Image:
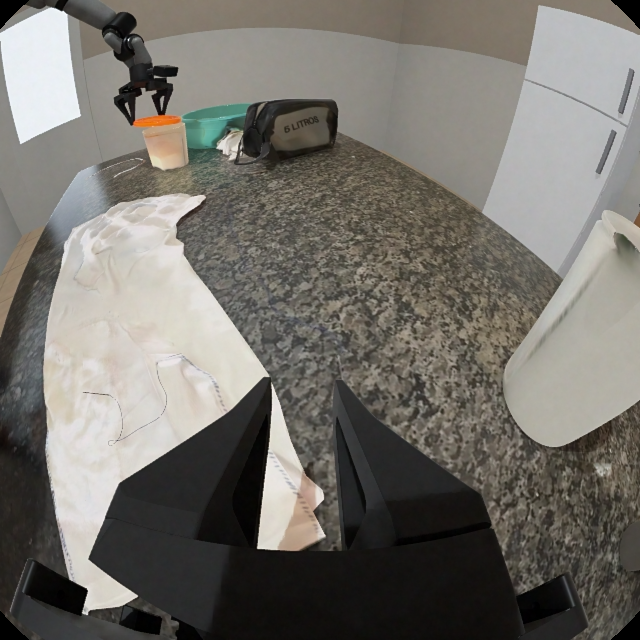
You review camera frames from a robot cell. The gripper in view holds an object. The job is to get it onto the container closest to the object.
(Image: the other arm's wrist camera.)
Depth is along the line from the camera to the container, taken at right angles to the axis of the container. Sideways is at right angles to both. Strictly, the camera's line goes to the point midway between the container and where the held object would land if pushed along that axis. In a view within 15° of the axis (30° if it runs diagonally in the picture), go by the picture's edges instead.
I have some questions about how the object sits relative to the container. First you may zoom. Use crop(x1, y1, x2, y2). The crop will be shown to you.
crop(120, 80, 220, 180)
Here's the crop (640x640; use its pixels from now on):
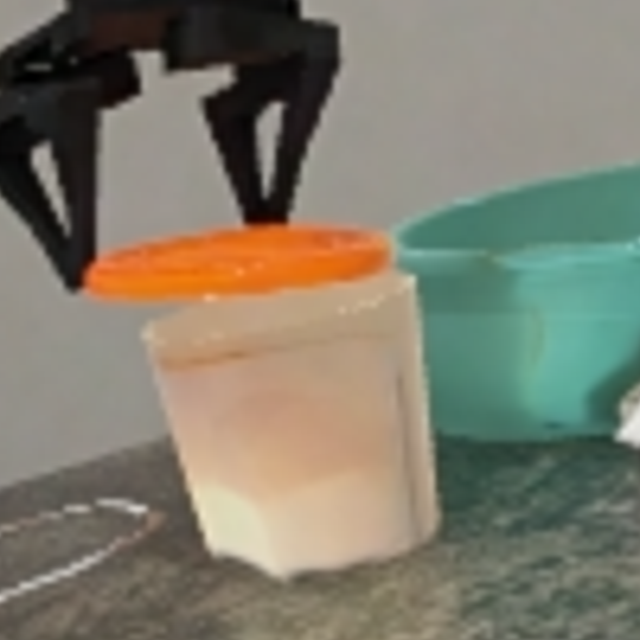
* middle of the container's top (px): [277, 303]
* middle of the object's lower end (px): [236, 273]
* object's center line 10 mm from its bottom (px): [236, 247]
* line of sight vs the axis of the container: 81°
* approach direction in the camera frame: [-0.06, 0.66, 0.75]
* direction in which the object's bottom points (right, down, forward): [-0.18, 0.70, 0.69]
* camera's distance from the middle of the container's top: 75.7 cm
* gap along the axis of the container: 16 mm
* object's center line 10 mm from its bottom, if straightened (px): [232, 248]
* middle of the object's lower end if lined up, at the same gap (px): [271, 263]
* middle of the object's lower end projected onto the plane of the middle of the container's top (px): [242, 314]
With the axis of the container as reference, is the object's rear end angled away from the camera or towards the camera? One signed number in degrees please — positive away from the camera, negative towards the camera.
1
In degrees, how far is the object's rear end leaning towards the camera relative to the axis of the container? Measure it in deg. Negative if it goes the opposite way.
-1
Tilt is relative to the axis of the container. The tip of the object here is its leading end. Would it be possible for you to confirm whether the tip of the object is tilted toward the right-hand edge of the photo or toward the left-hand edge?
It is tilted toward the left-hand edge.
